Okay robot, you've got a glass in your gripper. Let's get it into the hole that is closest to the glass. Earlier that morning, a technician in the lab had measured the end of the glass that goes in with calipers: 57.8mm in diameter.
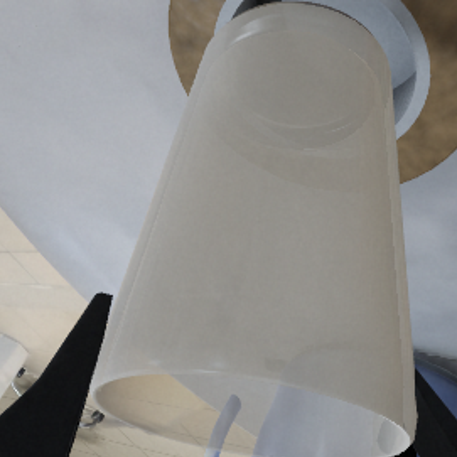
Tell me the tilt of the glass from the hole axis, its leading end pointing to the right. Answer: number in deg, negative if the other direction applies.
-15
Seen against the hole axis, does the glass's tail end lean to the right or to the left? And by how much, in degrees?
15° right
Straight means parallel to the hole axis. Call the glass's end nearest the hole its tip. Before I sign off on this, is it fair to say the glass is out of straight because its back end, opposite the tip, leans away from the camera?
Yes
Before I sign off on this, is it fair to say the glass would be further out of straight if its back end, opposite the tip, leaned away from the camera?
Yes
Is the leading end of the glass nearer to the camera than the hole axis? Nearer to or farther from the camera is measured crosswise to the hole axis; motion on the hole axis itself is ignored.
yes
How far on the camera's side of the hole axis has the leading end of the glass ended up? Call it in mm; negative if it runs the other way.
2
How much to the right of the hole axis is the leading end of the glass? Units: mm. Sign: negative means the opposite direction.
-5
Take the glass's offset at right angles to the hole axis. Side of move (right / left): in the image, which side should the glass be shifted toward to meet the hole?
Right
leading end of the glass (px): [294, 76]
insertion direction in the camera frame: [0.37, -0.75, 0.54]
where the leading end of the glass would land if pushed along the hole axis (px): [304, 58]
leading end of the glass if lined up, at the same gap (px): [306, 90]
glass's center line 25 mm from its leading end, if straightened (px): [265, 130]
